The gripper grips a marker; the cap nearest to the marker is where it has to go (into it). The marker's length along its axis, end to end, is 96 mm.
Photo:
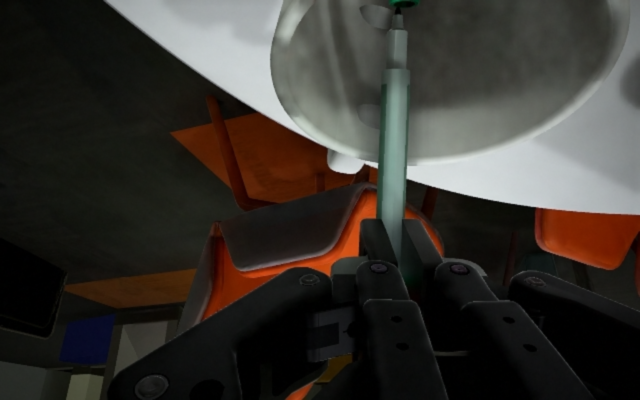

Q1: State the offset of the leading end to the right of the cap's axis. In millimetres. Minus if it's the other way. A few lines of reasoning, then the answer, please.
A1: Leading end at (398, 6), cap at (404, 4)
Gap along the axis ≈ 0.8 mm
Pushed straight in, it lands at (398, 4)
Its miss has a component of 5.9 px to the left
Scale that way ≈ 2.98 px/mm
Offset = 5.9 / 2.98 = 2.0 mm
Answer: -2.0
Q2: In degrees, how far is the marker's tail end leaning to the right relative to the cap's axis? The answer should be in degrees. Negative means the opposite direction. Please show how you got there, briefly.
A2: Leading end at (398, 6)
50 mm back along its center line: (392, 154)
If it were straight, that would be at (394, 154)
The difference has a component of 1.6 px to the left
At about 2.88 px/mm, that's 1.6 / 2.88 = 0.6 mm
Its tail end leans asin(0.6 / 50) = 1° that way, so its leading end points to the right
Answer: -1
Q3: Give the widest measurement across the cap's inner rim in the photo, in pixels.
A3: 22 px
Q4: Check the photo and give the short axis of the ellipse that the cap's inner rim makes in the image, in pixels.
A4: 6 px
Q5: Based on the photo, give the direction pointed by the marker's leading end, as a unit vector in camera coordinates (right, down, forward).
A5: [0.02, -0.99, -0.10]
